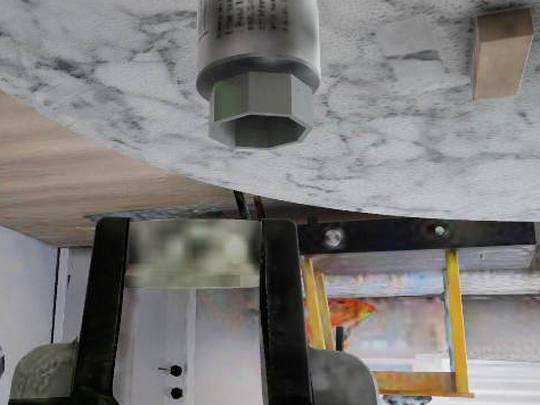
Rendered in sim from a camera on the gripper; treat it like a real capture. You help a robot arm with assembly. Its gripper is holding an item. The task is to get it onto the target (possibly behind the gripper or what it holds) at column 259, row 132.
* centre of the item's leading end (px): [194, 222]
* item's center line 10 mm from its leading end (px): [194, 271]
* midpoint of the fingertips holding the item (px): [195, 236]
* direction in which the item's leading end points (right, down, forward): [0.00, -1.00, 0.09]
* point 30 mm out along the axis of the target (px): [260, 263]
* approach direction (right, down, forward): [0.03, -0.96, 0.27]
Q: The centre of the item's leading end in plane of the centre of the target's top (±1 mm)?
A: no
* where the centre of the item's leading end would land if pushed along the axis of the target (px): [196, 120]
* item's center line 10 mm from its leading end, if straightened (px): [193, 270]
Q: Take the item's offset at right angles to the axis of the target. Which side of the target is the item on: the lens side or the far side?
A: the lens side
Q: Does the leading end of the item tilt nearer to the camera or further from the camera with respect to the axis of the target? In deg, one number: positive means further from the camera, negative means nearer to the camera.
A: -10
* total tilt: 10 degrees
